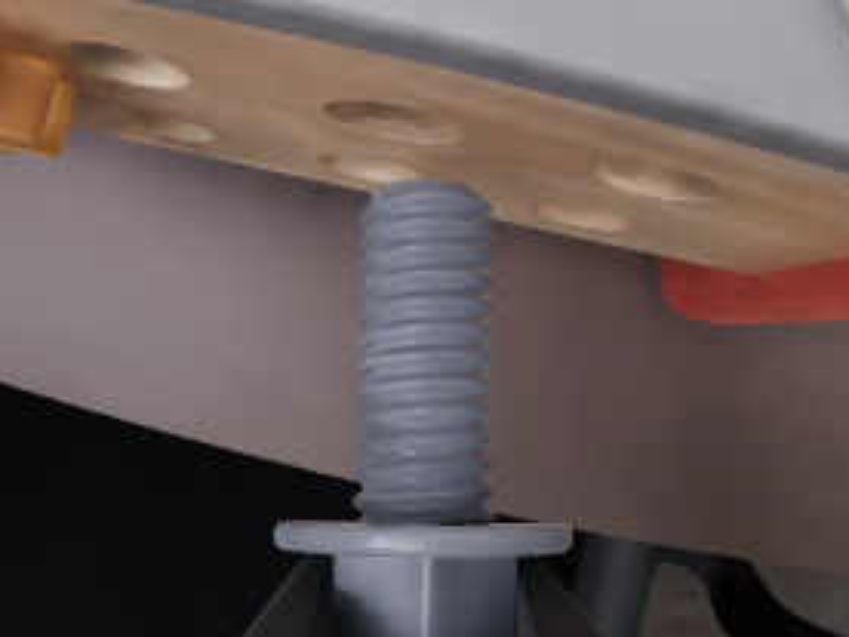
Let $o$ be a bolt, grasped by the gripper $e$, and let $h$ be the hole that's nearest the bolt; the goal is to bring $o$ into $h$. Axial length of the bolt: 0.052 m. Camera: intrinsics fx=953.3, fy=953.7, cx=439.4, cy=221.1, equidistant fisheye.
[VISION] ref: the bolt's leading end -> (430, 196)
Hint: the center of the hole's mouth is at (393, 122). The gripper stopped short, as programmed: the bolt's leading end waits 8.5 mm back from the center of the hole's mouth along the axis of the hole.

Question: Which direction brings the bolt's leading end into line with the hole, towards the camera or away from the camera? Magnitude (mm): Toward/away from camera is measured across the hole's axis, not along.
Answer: 2.1 mm away
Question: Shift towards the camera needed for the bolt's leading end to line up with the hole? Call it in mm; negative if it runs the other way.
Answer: -2.1
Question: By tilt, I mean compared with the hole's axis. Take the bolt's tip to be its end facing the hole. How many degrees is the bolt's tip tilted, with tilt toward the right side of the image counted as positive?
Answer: -9.9°
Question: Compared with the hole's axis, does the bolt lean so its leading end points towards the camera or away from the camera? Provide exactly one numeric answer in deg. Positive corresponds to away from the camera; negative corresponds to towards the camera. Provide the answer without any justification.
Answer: 9.6
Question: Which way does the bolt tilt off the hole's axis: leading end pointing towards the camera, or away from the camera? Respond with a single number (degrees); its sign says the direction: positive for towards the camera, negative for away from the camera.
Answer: -9.6
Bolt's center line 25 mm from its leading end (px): (428, 406)
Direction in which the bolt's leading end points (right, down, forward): [0.01, -0.95, 0.30]
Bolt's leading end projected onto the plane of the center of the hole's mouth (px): (443, 128)
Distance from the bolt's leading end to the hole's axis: 6.5 mm
